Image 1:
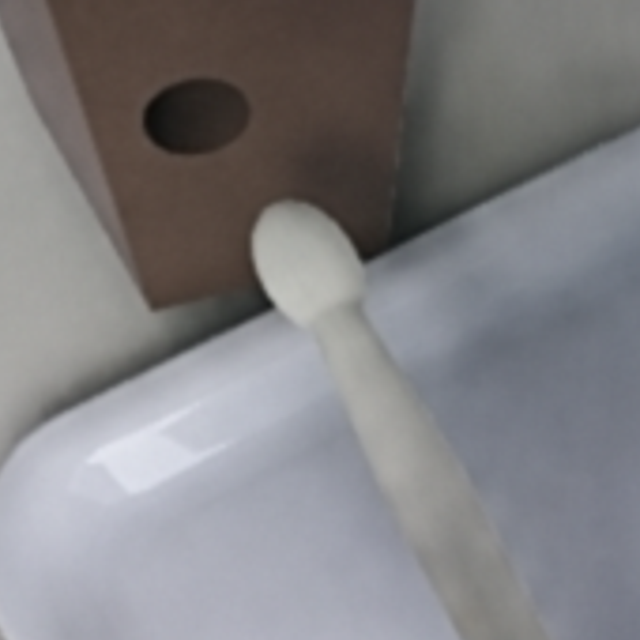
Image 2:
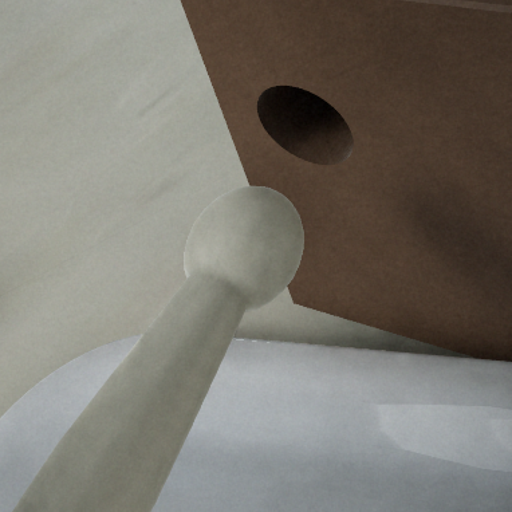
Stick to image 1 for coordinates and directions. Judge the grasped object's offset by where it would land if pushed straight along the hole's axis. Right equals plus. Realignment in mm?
-4 mm

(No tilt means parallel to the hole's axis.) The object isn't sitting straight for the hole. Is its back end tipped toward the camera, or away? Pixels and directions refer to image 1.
Away

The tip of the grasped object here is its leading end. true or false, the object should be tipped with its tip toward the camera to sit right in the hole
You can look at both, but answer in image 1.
false
